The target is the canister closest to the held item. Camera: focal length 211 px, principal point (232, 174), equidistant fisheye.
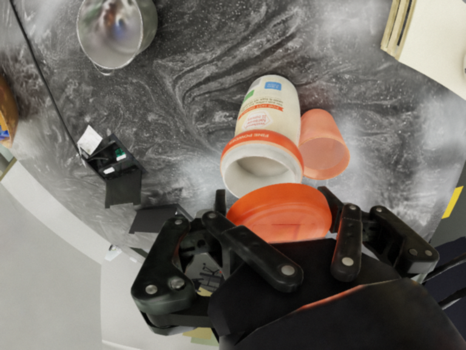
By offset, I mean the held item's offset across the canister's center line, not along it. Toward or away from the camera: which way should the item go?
Away from the camera

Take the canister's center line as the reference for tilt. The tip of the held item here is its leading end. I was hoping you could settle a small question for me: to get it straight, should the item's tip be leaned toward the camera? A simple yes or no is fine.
Yes

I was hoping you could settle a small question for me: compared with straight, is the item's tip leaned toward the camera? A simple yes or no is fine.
No
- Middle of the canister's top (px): (259, 183)
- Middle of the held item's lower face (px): (277, 219)
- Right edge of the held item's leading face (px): (325, 215)
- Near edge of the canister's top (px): (261, 154)
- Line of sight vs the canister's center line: 49.4°
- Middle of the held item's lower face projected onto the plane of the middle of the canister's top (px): (281, 180)
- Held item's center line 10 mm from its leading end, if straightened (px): (276, 232)
